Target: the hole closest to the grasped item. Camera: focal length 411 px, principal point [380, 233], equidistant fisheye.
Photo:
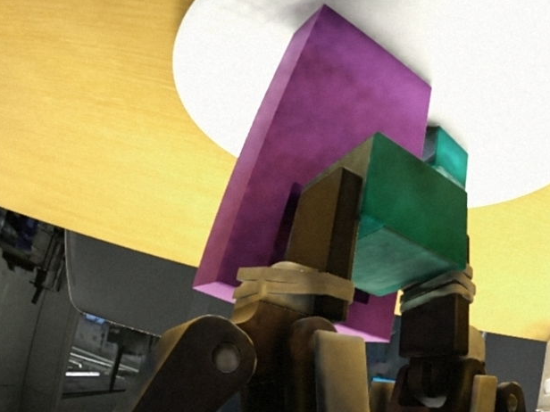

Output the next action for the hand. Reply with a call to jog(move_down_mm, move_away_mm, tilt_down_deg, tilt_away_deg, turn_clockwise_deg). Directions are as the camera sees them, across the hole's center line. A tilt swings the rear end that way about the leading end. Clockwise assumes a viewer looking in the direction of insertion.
jog(0.1, 0.4, 7, -2, -1)
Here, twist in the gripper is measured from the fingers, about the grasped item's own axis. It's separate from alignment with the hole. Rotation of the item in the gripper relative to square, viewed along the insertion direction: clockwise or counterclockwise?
Clockwise
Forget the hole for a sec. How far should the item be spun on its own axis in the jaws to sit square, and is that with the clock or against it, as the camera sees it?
3 degrees against the clock
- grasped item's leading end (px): [340, 243]
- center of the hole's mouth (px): [331, 246]
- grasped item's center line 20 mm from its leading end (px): [379, 224]
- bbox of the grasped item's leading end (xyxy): [282, 184, 387, 299]
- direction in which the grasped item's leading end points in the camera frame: [-0.64, 0.30, 0.71]
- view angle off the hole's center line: 36 deg
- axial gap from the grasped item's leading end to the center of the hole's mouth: 6 mm
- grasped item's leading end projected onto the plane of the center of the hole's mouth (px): [330, 246]
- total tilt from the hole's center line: 8 deg
